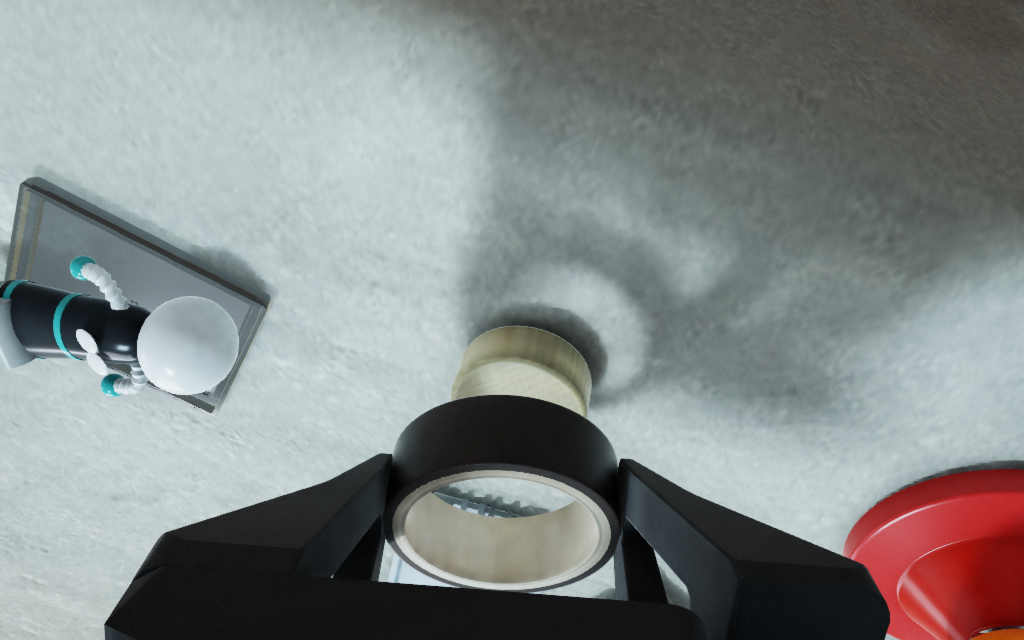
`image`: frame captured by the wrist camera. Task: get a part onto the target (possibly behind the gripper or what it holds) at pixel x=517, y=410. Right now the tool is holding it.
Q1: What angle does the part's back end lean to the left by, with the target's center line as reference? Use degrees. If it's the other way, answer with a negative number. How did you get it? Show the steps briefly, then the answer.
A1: Leading end at (504, 467)
10 mm back along its center line: (502, 506)
If it were straight, that would be at (496, 503)
The difference has a component of 7.0 px to the right
At about 4.78 px/mm, that's 7.0 / 4.78 = 1.5 mm
Its back end leans asin(1.5 / 10) = 9° that way, so its leading end points to the left
=> -9

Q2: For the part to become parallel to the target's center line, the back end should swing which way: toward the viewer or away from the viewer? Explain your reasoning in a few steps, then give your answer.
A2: If it were straight, the part would be seen about 51° from end-on
It's seen about 54° from end-on
Its back end leans 54 - 51 = 3° away from the viewer, so its leading end points toward the viewer
=> Toward
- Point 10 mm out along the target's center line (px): (509, 442)
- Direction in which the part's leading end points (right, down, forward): [0.04, -0.70, 0.72]
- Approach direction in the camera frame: [0.18, -0.64, 0.75]
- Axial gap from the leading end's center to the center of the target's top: 17.0 mm
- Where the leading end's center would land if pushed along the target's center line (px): (518, 411)
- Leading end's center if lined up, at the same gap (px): (503, 466)
